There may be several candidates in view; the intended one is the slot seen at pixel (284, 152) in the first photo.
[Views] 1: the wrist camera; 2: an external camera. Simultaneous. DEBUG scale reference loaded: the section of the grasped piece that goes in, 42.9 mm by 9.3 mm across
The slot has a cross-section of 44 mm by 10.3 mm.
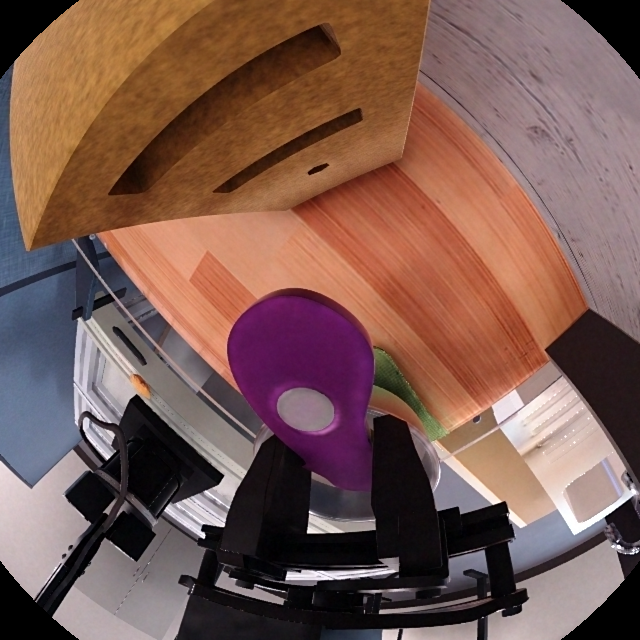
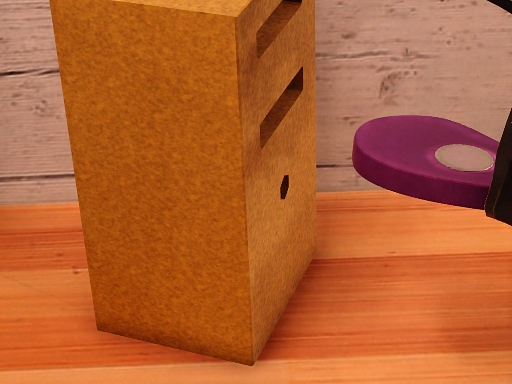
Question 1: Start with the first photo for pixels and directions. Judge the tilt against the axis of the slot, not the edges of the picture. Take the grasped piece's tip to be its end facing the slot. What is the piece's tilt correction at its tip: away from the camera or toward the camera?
The tip needs 2.5° away from the camera.

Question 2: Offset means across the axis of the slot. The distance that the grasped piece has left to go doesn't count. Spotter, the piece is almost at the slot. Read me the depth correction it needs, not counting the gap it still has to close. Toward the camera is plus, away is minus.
+3.7 mm

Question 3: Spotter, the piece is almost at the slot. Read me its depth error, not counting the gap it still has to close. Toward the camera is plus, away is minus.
-3.7 mm

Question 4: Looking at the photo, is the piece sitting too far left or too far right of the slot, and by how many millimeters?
Too far left, 20.8 mm

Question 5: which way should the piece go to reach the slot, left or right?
right
